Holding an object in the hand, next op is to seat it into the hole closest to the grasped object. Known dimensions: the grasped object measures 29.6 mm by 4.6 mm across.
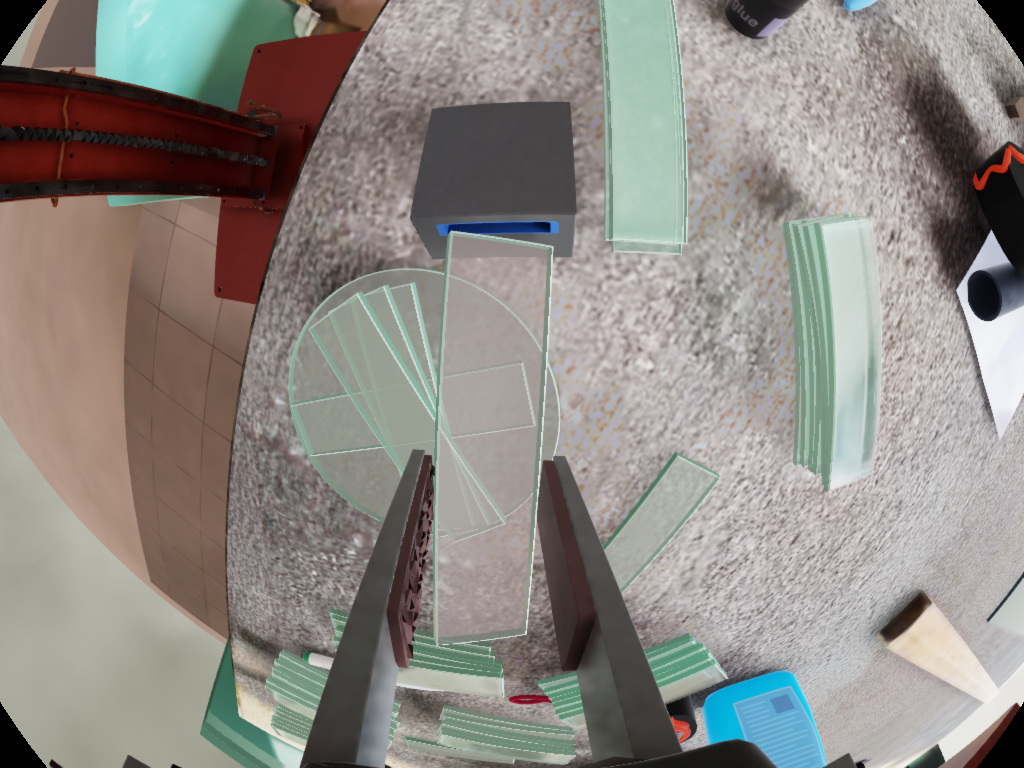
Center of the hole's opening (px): (497, 227)
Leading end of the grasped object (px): (501, 239)
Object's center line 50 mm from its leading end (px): (490, 420)
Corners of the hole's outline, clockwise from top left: (443, 224), (550, 222), (550, 232), (447, 234)
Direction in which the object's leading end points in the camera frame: [0.06, -1.00, -0.04]
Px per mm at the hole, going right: 3.5
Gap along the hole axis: 5.1 mm
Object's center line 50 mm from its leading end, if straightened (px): (492, 421)
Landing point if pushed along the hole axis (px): (502, 224)

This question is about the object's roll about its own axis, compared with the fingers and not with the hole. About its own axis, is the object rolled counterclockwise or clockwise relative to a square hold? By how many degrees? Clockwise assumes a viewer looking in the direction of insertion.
Clockwise, 15°

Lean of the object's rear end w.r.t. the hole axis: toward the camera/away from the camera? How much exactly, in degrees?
Away, 14°

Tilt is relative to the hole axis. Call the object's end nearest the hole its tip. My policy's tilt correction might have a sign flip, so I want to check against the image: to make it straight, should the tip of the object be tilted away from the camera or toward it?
The tip should be tilted away from the camera.

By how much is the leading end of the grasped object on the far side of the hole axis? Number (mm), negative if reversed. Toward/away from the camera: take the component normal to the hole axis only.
-1.9

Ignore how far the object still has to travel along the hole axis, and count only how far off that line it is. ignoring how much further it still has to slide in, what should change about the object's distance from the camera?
make it farther

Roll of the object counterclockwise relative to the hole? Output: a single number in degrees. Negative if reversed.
-24

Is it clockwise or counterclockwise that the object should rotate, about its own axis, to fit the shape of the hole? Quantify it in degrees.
Counterclockwise, 24°

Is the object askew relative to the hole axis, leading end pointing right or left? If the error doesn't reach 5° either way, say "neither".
neither
